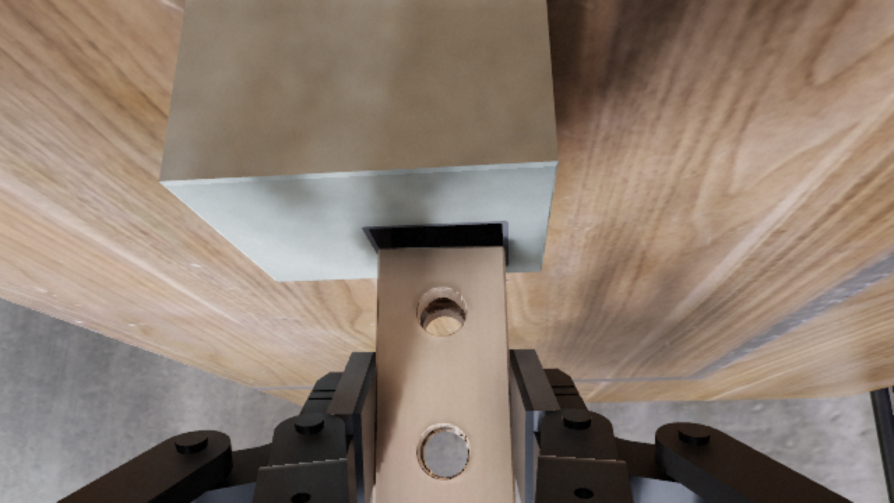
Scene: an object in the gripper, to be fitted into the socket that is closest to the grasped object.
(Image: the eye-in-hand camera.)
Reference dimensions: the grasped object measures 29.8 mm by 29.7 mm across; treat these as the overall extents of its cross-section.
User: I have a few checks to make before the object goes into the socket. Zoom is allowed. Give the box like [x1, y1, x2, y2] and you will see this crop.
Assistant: [250, 103, 650, 503]
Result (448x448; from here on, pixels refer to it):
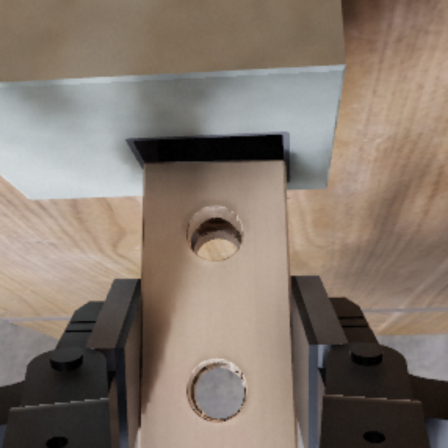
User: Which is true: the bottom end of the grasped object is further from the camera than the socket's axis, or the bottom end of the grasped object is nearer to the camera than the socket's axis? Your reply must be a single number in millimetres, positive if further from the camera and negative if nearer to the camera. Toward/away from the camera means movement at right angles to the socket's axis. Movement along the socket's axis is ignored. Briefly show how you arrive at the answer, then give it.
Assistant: Leading end at [216, 181], socket at [214, 162]
Gap along the axis ≈ 2.2 mm
Pushed straight in, it lands at [216, 172]
Its miss has a component of 9.5 px further from the camera
Scale that way ≈ 1.46 px/mm
Offset = 9.5 / 1.46 = 6.5 mm
Answer: +6.5
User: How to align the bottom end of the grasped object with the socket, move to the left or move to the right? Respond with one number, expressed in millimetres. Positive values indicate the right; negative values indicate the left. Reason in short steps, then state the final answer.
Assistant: Leading end at [216, 181], socket at [214, 162]
Gap along the axis ≈ 2.2 mm
Pushed straight in, it lands at [216, 172]
Its miss has a component of 1.5 px to the right
Scale that way ≈ 4.45 px/mm
Offset = 1.5 / 4.45 = 0.3 mm
Answer: -0.3
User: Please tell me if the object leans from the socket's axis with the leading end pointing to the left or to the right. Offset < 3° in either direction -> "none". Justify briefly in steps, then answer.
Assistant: Leading end at [216, 181]
50 mm back along its center line: [219, 412]
If it were straight, that would be at [218, 412]
The difference has a component of 0.9 px to the right
At about 4.86 px/mm, that's 0.9 / 4.86 = 0.2 mm
Its tail end leans asin(0.2 / 50) = 0° that way
Answer: none
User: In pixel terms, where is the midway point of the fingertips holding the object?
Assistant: [217, 332]
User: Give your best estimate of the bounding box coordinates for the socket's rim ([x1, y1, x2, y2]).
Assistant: [132, 134, 284, 186]
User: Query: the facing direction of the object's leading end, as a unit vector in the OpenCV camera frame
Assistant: [-0.01, -0.95, 0.32]
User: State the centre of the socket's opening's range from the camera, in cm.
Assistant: 16.1 cm
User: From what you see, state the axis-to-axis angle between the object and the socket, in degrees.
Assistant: 1
